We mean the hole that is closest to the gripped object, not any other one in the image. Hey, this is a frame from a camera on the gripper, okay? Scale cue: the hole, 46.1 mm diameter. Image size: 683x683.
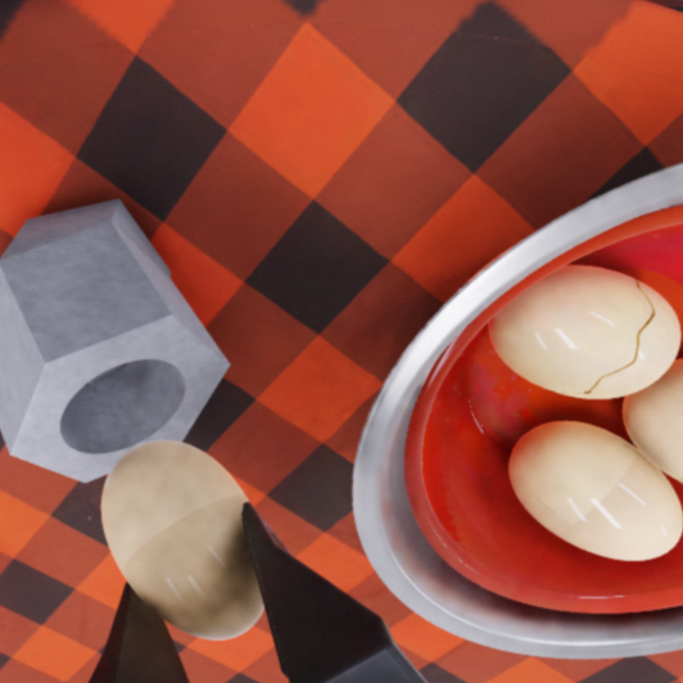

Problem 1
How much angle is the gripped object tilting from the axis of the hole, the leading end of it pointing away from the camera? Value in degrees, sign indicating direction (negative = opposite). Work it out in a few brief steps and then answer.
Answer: If it were straight, the gripped object would be seen about 58° from end-on
It's seen about 72° from end-on
Its rear end leans 72 - 58 = 14° further from the camera, so its leading end points nearer to the camera
=> -14

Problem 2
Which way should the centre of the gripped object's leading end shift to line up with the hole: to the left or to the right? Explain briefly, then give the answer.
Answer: Leading end at (132, 451), hole at (124, 409)
Gap along the axis ≈ 16.2 mm
Pushed straight in, it lands at (114, 415)
Its miss has a component of 12.2 px to the left
Scale that way ≈ 2.94 px/mm
Offset = 12.2 / 2.94 = 4.1 mm
=> Right

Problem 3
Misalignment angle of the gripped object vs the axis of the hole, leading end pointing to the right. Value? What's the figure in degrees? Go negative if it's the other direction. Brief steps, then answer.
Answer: Leading end at (132, 451)
50 mm back along its center line: (216, 586)
If it were straight, that would be at (201, 585)
The difference has a component of 12.6 px to the right
At about 3.43 px/mm, that's 12.6 / 3.43 = 3.7 mm
Its rear end leans asin(3.7 / 50) = 4° that way, so its leading end points to the left
=> -4
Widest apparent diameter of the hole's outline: 136 px
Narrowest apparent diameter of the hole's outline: 78 px
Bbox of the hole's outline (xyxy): [59, 359, 185, 453]
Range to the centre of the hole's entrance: 22.2 cm
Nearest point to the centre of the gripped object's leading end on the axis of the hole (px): (143, 445)
